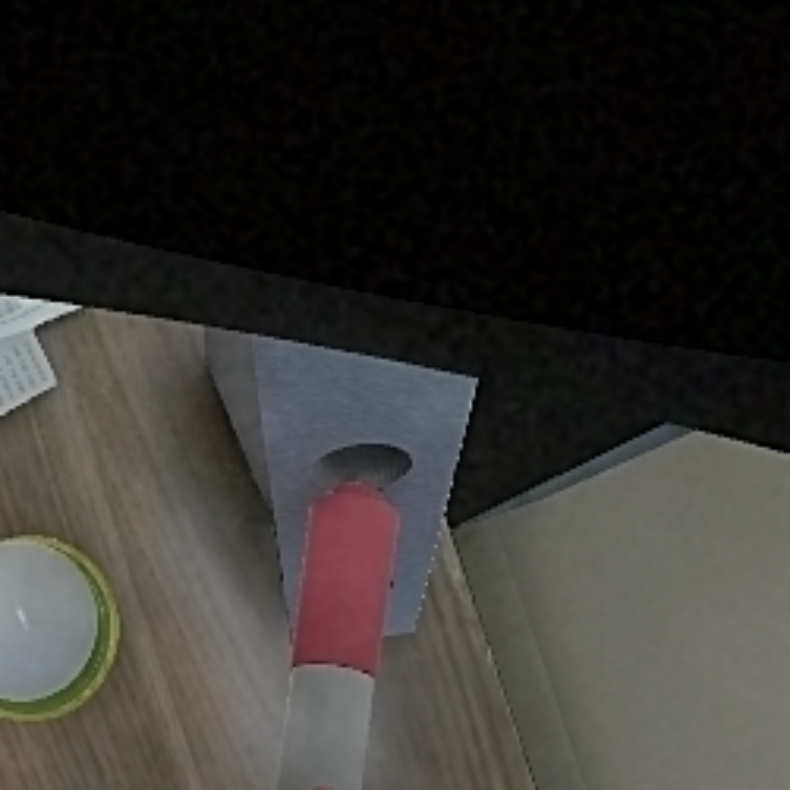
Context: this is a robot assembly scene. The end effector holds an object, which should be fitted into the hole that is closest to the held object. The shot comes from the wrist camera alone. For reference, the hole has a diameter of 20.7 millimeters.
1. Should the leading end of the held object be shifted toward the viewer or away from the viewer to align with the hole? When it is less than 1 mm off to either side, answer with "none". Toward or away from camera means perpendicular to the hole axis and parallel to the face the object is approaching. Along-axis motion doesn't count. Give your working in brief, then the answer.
Leading end at (357, 492), hole at (360, 468)
Gap along the axis ≈ 3.1 mm
Pushed straight in, it lands at (356, 478)
Its miss has a component of 9.1 px away from the viewer
Scale that way ≈ 2.21 px/mm
Offset = 9.1 / 2.21 = 4.1 mm
Answer: toward
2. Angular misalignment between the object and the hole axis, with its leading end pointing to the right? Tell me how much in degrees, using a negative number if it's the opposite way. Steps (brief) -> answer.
Leading end at (357, 492)
50 mm back along its center line: (325, 734)
If it were straight, that would be at (391, 734)
The difference has a component of 65.7 px to the left
At about 5.38 px/mm, that's 65.7 / 5.38 = 12.2 mm
Its back end leans asin(12.2 / 50) = 14° that way, so its leading end points to the right
Answer: 14
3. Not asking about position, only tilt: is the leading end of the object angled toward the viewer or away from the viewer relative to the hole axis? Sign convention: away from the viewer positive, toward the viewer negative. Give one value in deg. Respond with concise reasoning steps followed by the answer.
If it were straight, the object would be seen about 65° from end-on
It's seen about 64° from end-on
Its back end leans 65 - 64 = 1° toward the viewer, so its leading end points away from the viewer
Answer: 1
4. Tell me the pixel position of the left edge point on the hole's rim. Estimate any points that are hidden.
(309, 476)
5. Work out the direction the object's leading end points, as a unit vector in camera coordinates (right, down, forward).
[0.11, -0.93, 0.34]
